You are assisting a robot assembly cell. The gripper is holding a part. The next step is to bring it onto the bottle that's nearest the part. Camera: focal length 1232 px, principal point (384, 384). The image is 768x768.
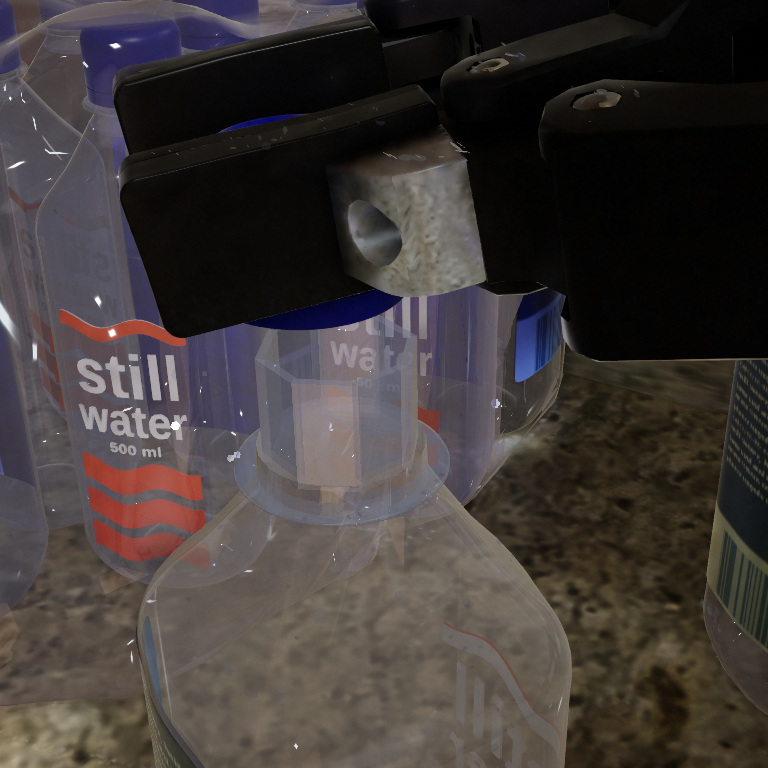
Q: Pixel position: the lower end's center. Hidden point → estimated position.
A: (307, 282)
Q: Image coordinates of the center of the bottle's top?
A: (337, 347)
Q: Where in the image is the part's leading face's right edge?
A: (411, 278)
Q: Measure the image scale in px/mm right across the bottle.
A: 6.9
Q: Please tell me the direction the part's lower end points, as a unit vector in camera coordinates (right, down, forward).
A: [0.02, 0.87, 0.50]
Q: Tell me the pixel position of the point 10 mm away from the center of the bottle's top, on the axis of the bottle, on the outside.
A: (334, 283)
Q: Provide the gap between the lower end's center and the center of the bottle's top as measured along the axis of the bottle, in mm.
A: 10
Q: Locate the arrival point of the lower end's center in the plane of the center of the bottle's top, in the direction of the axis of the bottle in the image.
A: (310, 348)
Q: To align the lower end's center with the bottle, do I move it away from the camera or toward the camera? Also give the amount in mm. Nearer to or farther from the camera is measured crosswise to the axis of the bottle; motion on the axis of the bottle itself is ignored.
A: 0 mm
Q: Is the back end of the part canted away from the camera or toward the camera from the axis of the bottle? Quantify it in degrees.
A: 1 degree toward
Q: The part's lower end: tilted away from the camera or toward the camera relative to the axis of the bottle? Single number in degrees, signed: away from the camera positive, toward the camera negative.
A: 1
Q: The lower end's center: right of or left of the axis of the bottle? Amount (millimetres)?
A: 4 mm left
